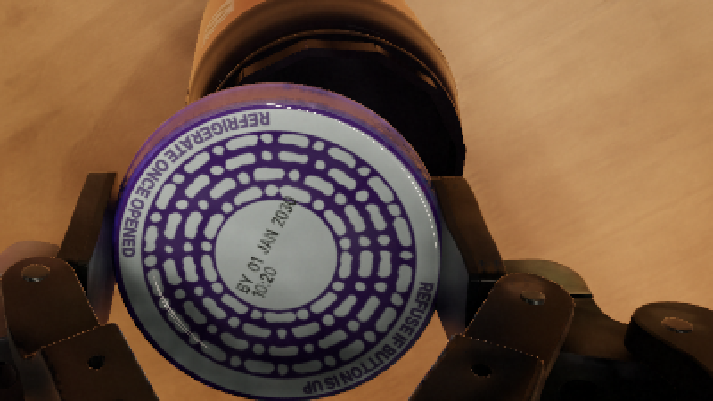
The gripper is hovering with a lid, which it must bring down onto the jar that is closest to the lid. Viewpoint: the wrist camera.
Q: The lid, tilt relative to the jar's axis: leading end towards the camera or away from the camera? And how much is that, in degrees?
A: away, 1°
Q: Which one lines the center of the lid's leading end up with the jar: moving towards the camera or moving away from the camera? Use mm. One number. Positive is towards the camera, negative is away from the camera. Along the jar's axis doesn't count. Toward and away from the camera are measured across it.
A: 3
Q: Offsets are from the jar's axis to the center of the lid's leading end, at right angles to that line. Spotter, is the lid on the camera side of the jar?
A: No
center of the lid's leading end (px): [274, 237]
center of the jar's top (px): [331, 171]
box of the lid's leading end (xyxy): [114, 82, 442, 379]
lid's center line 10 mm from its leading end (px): [275, 260]
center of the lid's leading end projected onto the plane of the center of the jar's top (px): [271, 189]
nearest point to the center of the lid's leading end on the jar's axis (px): [341, 218]
